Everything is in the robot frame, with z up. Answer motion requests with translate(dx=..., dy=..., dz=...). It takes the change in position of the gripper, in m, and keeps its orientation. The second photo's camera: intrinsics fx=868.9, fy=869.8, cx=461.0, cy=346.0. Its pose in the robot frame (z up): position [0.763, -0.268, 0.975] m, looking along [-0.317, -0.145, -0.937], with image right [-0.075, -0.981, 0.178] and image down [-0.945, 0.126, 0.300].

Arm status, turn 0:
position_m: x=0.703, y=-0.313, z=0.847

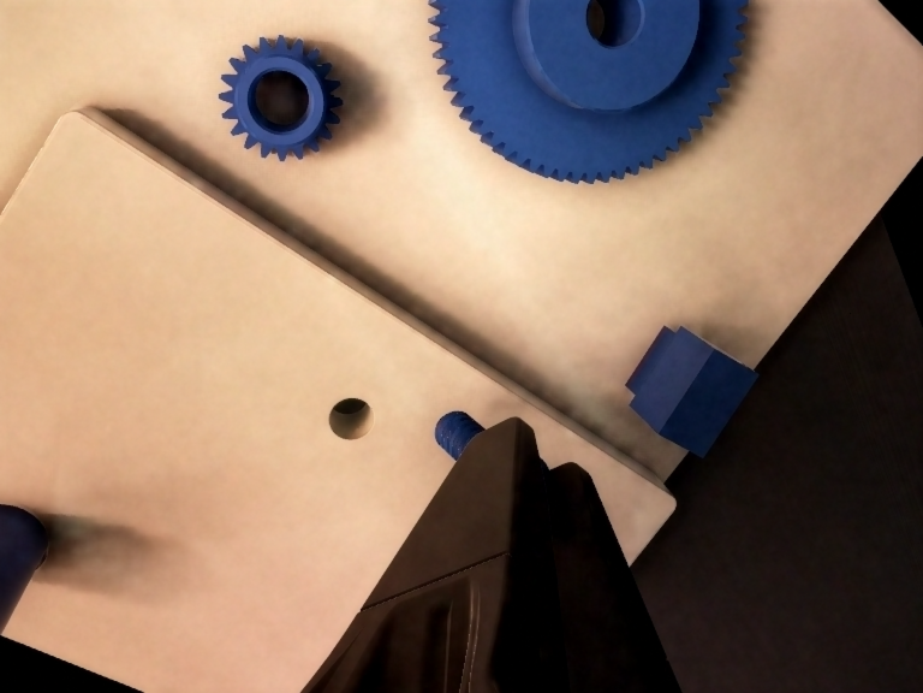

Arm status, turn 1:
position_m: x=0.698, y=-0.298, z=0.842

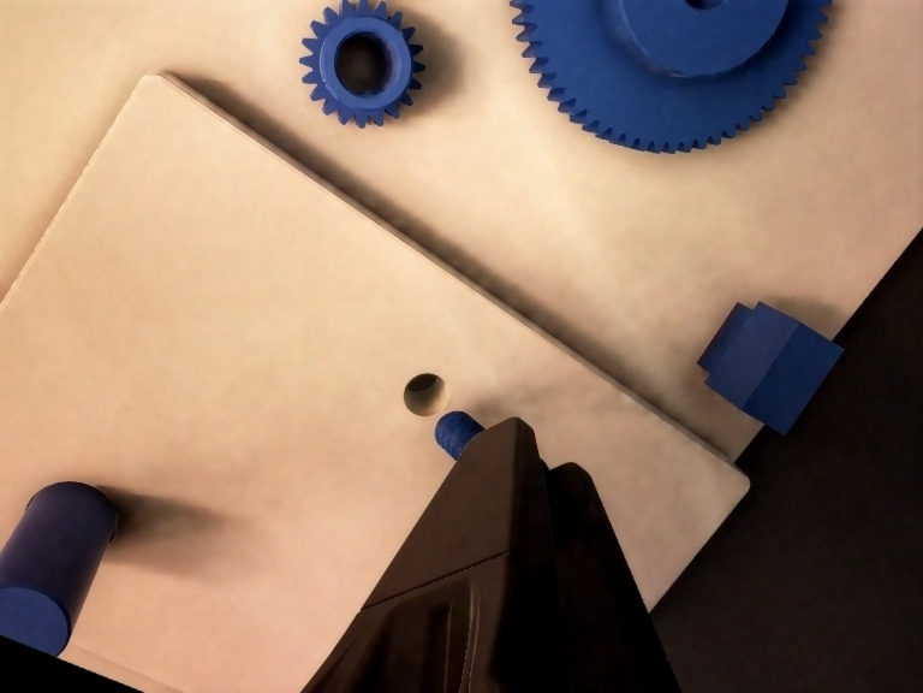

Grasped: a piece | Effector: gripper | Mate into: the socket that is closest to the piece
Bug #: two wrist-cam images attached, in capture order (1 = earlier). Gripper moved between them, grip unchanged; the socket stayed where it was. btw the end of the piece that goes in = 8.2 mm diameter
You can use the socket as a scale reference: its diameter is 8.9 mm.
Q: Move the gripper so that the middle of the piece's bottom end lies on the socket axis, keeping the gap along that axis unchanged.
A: translate(dx=0.005, dy=0.004, dz=0.000)
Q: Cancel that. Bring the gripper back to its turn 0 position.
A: translate(dx=0.005, dy=-0.015, dz=0.005)
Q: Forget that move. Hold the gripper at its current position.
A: translate(dx=0.000, dy=0.000, dz=0.000)
